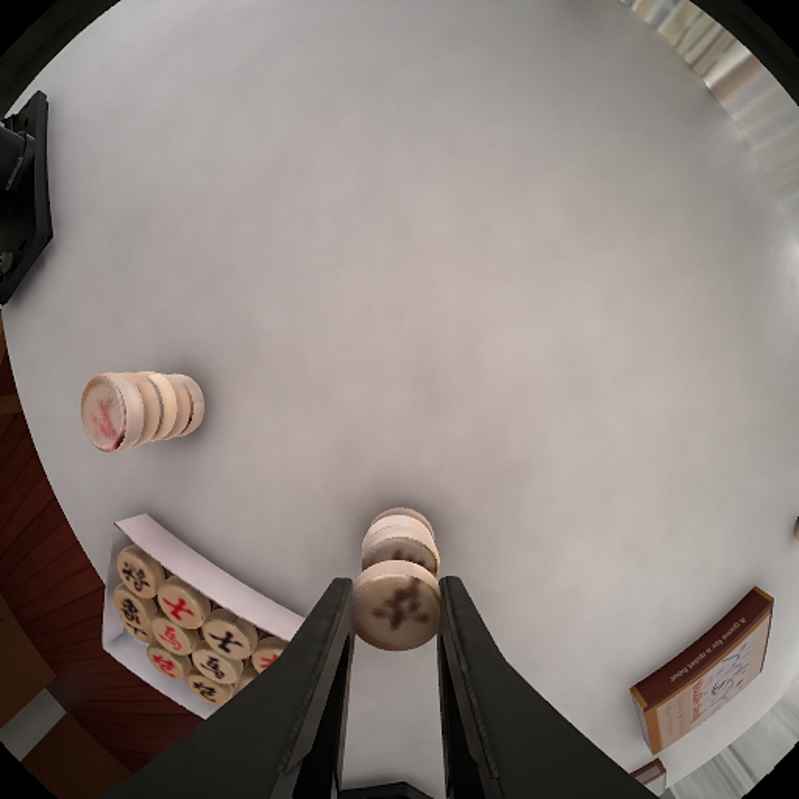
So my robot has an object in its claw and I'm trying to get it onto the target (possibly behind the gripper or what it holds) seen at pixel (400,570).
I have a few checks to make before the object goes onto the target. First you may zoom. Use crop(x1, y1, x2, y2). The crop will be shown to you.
crop(300, 470, 480, 650)
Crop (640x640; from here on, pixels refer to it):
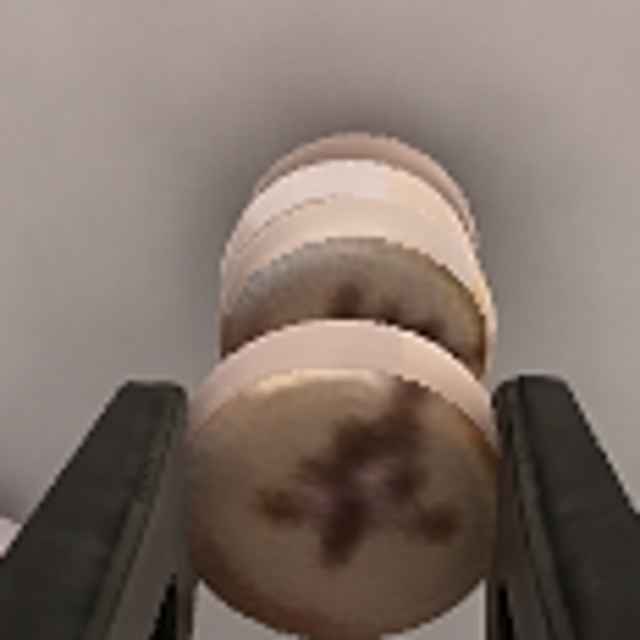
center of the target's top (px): (355, 355)
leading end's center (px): (342, 456)
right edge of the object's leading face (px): (503, 459)
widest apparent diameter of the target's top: 272 px
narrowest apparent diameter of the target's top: 222 px
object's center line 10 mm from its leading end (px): (339, 517)
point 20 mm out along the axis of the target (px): (350, 479)
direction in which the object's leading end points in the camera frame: [0.01, 0.06, 1.00]
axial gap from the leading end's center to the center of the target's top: 18.9 mm
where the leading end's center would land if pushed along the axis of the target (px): (348, 341)
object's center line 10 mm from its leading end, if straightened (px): (338, 531)

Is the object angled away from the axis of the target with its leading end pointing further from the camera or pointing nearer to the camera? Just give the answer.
further

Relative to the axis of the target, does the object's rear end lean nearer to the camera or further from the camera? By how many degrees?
nearer, 8°

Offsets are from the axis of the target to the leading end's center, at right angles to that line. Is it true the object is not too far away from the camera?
Yes
